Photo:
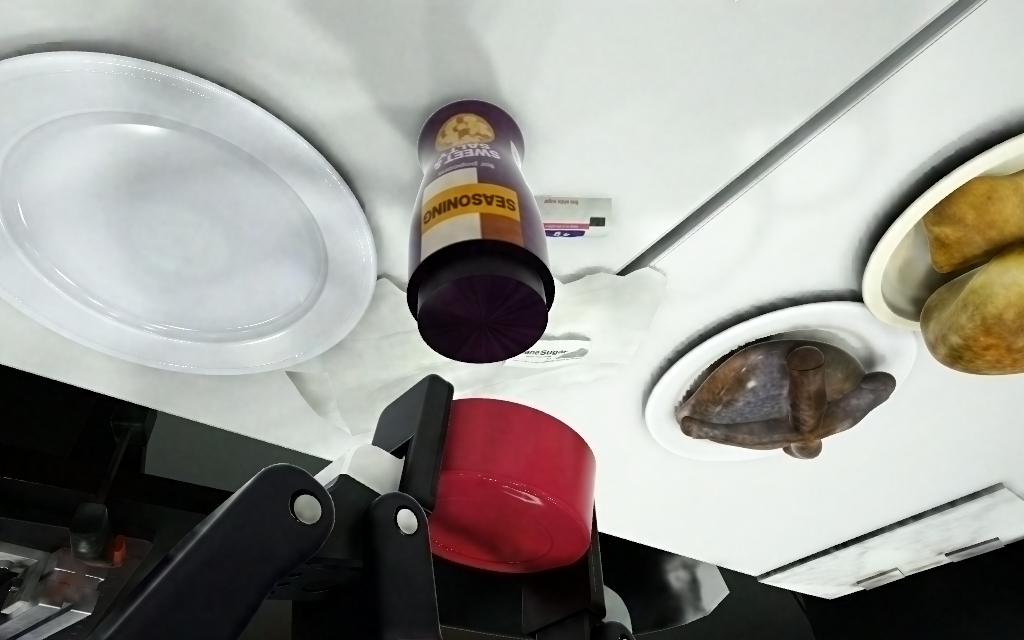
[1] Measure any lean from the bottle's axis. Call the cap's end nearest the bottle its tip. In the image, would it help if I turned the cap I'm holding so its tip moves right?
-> No

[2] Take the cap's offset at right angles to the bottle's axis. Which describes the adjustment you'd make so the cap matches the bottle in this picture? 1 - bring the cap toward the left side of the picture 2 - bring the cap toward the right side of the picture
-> 1

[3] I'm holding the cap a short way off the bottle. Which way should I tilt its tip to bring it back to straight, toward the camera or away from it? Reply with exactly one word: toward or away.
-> toward

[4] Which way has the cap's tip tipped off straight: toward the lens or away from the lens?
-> Away from the lens, by 2°.

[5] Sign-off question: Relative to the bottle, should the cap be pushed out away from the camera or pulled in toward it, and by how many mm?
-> Out away from the camera, 2 mm

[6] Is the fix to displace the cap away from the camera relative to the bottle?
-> Yes

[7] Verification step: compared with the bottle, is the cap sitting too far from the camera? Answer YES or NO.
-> NO
